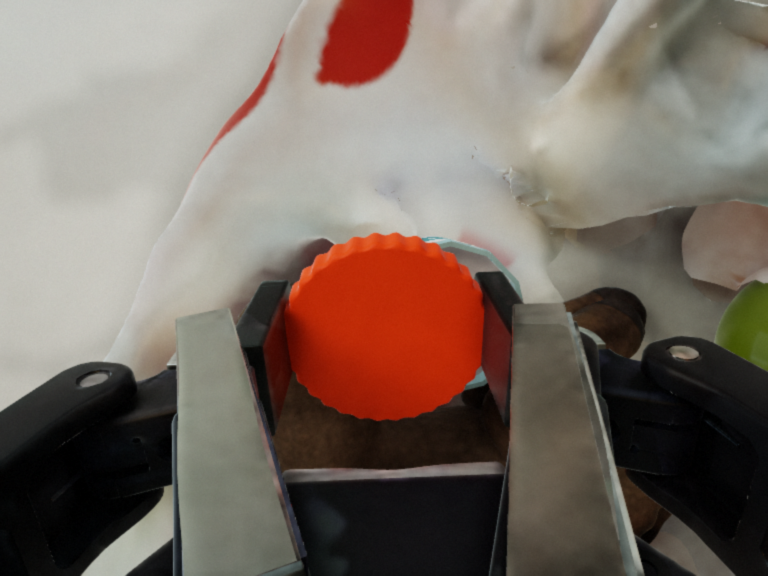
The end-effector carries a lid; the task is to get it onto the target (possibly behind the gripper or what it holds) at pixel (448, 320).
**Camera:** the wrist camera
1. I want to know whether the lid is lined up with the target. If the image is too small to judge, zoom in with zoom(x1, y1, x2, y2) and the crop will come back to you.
zoom(230, 120, 660, 550)
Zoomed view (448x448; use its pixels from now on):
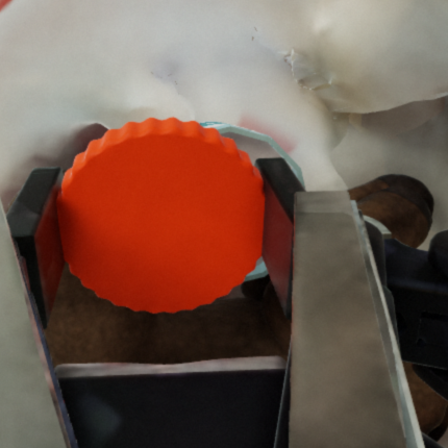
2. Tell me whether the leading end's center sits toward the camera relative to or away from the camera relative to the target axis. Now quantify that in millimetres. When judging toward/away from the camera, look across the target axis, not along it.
8 mm toward
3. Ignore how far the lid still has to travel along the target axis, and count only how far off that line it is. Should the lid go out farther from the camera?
Yes
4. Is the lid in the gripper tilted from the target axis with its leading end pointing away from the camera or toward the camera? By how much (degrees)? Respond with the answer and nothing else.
15° toward
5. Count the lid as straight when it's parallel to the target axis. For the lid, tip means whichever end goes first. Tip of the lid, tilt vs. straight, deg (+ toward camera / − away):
15°
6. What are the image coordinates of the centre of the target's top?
(227, 208)
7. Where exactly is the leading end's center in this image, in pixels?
(162, 213)
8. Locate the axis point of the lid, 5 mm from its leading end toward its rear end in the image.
(162, 224)
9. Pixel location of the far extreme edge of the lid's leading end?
(190, 292)
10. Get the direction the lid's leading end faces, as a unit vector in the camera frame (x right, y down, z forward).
[-0.02, -0.45, 0.89]
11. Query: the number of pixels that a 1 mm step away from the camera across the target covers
3.5
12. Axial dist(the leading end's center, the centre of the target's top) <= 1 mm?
no
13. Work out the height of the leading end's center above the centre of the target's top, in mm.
16
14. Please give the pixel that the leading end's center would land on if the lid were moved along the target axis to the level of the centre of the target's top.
(161, 198)
